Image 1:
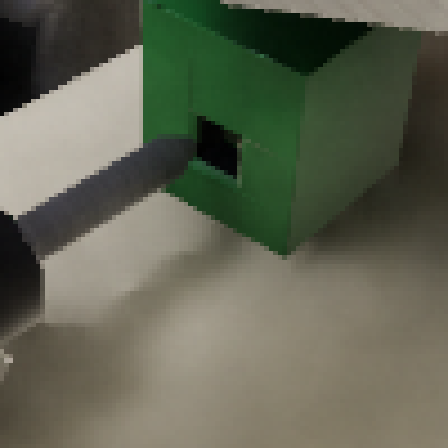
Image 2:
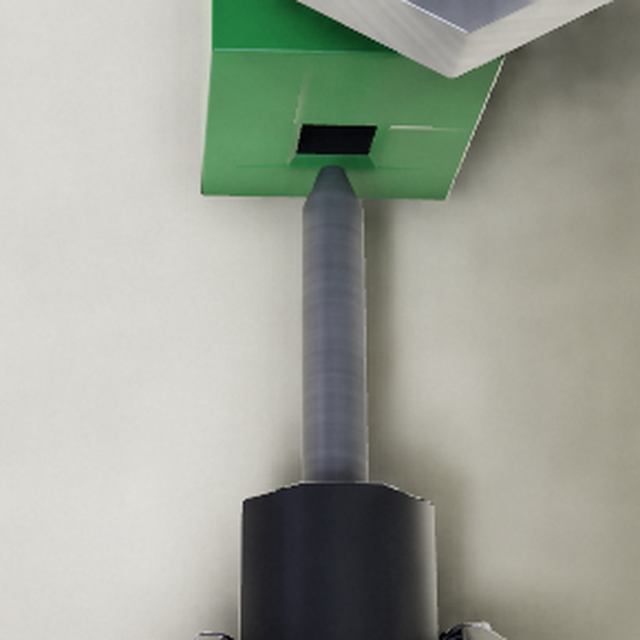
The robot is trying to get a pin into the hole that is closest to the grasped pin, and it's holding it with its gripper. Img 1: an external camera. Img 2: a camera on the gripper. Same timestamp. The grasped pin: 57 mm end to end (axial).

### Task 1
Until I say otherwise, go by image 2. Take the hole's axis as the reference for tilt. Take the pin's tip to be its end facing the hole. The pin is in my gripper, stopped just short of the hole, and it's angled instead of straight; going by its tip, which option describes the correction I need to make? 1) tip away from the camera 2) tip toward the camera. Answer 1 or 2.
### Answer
2
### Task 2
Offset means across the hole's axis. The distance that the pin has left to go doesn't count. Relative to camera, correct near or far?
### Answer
Far
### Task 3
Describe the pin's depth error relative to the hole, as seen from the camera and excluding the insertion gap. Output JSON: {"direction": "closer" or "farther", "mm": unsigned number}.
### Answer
{"direction": "closer", "mm": 2.5}
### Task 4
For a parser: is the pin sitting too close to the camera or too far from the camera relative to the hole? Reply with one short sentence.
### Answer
It is too close to the camera.
